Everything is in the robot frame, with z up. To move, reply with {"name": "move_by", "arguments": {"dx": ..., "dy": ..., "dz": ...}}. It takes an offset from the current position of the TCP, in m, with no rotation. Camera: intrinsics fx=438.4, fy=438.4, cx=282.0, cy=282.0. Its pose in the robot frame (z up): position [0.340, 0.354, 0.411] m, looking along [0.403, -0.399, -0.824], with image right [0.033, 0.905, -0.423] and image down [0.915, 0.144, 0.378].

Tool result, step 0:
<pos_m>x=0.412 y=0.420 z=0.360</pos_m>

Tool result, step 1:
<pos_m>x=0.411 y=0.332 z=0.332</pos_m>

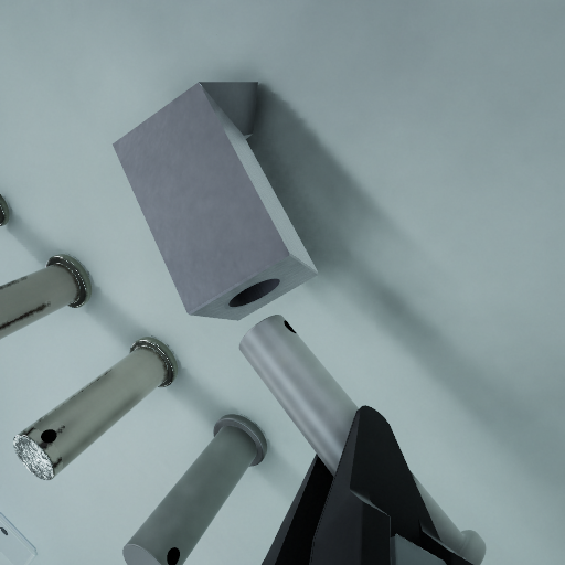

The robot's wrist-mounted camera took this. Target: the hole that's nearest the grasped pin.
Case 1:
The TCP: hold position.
{"name": "move_by", "arguments": {"dx": 0.000, "dy": 0.000, "dz": 0.000}}

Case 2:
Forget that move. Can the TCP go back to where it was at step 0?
{"name": "move_by", "arguments": {"dx": 0.001, "dy": 0.088, "dz": 0.028}}
